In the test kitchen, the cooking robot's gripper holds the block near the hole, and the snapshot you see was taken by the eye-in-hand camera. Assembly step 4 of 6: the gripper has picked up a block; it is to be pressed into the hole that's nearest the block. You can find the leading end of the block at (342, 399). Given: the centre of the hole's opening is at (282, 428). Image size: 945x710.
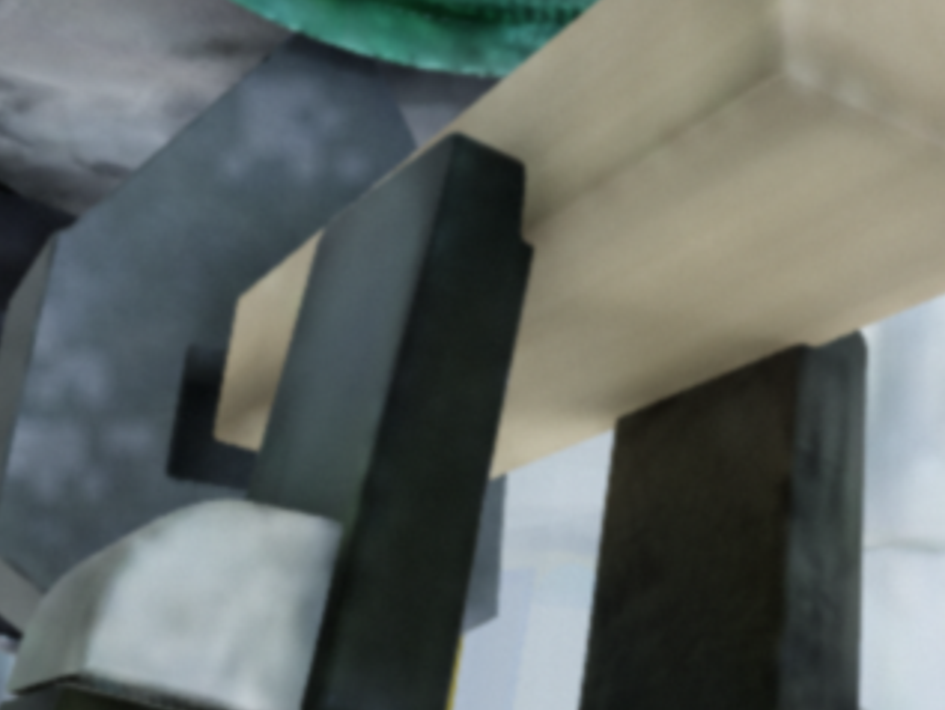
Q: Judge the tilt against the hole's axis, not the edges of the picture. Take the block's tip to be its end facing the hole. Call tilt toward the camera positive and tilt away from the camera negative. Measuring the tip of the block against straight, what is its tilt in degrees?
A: +6°
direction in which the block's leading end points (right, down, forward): [-0.51, 0.41, 0.76]
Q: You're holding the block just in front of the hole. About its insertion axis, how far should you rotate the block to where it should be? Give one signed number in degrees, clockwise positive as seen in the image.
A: -3°
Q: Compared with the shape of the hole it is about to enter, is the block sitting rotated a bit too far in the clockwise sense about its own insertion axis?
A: Yes
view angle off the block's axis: 31°
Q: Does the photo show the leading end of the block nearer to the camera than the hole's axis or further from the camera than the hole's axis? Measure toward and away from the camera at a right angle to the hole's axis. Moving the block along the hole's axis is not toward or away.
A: nearer
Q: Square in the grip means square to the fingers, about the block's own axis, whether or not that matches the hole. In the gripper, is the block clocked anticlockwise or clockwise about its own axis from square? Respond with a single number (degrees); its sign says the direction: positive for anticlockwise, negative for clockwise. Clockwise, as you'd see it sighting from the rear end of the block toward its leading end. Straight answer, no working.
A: 5
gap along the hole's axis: 33.5 mm
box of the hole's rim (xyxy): [164, 342, 389, 512]
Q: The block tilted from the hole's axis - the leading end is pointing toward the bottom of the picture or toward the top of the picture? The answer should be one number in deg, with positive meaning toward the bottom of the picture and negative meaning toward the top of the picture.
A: 2
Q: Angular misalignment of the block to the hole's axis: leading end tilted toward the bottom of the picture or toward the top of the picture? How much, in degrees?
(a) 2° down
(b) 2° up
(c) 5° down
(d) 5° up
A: a
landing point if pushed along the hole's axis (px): (239, 452)
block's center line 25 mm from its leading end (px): (472, 322)
